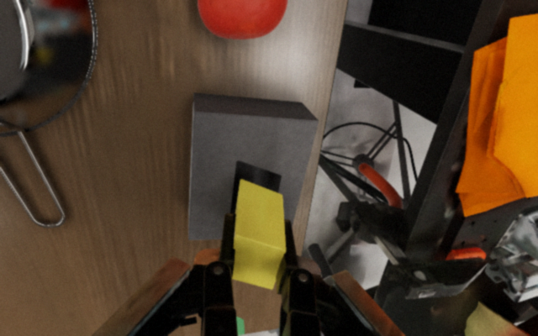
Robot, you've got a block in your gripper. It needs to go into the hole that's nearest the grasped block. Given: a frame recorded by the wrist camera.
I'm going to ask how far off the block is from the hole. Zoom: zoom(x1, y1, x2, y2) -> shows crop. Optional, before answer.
zoom(180, 130, 340, 290)
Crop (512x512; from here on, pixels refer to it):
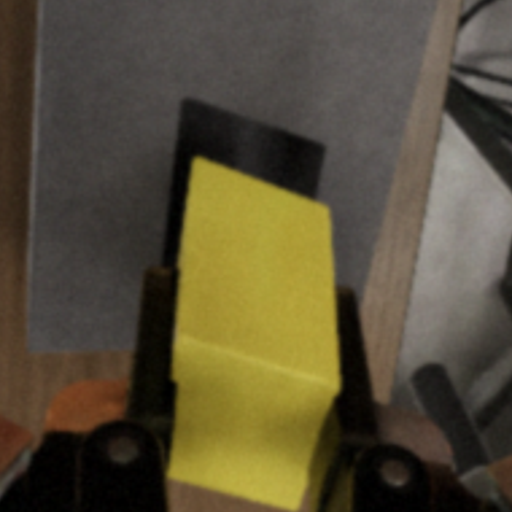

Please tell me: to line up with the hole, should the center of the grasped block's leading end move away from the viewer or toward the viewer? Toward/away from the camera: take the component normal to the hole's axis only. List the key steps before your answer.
Leading end at [248, 251], hole at [241, 211]
Gap along the axis ≈ 6.2 mm
Pushed straight in, it lands at [242, 232]
Its miss has a component of 20.2 px away from the viewer
Scale that way ≈ 3.97 px/mm
Offset = 20.2 / 3.97 = 5.1 mm
Answer: toward

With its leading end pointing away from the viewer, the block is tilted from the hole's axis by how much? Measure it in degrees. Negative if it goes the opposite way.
-7

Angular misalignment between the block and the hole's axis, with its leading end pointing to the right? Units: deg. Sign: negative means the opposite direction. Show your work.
Leading end at [248, 251]
30 mm back along its center line: [245, 381]
If it were straight, that would be at [280, 359]
The difference has a component of 40.1 px to the left
At about 5.85 px/mm, that's 40.1 / 5.85 = 6.9 mm
Its rear end leans asin(6.9 / 30) = 13° that way, so its leading end points to the right
Answer: 13

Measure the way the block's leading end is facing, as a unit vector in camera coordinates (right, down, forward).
[-0.01, -0.65, 0.76]

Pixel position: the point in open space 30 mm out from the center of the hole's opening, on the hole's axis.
[272, 312]

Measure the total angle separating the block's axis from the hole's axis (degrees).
15°
